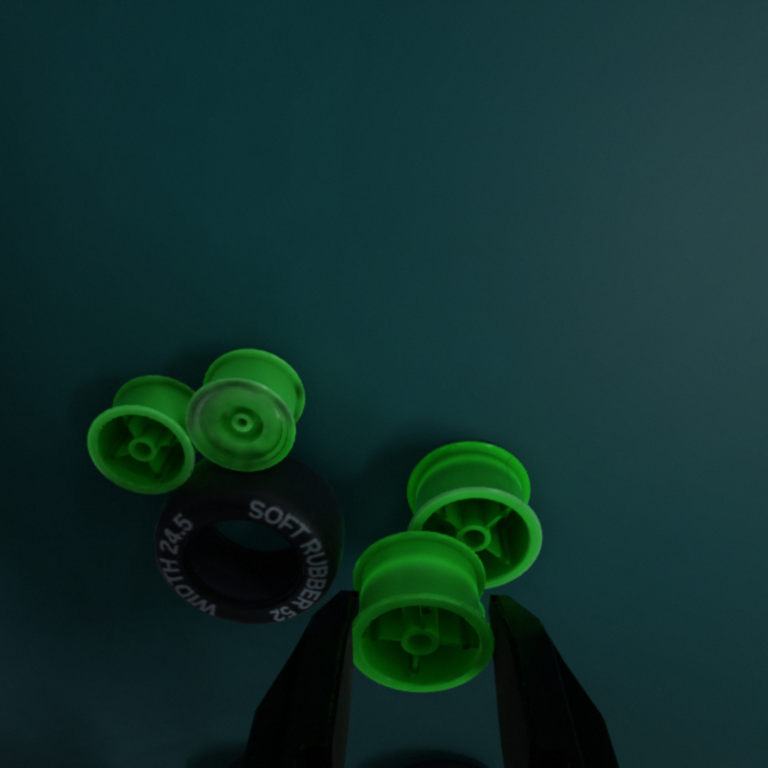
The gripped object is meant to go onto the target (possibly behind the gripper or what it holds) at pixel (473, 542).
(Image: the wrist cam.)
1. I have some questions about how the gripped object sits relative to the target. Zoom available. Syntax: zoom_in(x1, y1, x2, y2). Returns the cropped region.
zoom_in(230, 380, 590, 740)
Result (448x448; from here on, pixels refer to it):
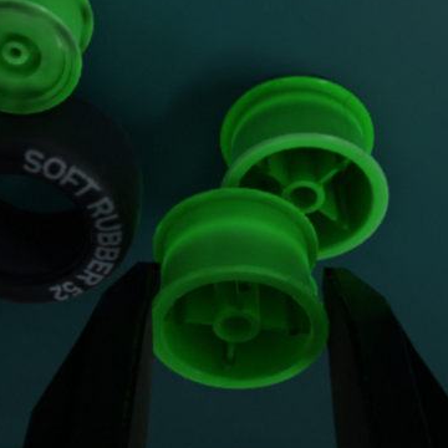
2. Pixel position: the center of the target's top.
[303, 202]
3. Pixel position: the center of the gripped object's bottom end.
[235, 247]
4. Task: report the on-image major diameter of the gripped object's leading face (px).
165
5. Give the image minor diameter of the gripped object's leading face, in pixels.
116
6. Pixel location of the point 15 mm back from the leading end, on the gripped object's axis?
[236, 307]
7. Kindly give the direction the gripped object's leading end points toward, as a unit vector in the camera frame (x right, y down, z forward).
[0.03, -0.51, 0.86]
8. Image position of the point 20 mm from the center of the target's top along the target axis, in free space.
[312, 279]
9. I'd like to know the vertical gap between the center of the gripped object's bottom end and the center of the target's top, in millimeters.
2.2
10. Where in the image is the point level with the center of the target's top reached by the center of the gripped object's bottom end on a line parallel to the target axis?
[235, 239]
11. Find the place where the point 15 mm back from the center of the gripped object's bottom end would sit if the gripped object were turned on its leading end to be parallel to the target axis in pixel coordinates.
[235, 306]
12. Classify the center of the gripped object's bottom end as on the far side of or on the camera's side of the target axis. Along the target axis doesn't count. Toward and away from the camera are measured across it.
far side
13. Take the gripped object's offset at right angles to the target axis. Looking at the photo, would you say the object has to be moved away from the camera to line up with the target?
No
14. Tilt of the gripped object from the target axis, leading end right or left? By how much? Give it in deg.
0°
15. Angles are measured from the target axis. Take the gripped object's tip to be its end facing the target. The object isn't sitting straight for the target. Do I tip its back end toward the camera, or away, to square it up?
Toward
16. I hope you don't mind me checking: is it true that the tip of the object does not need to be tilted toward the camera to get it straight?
Yes
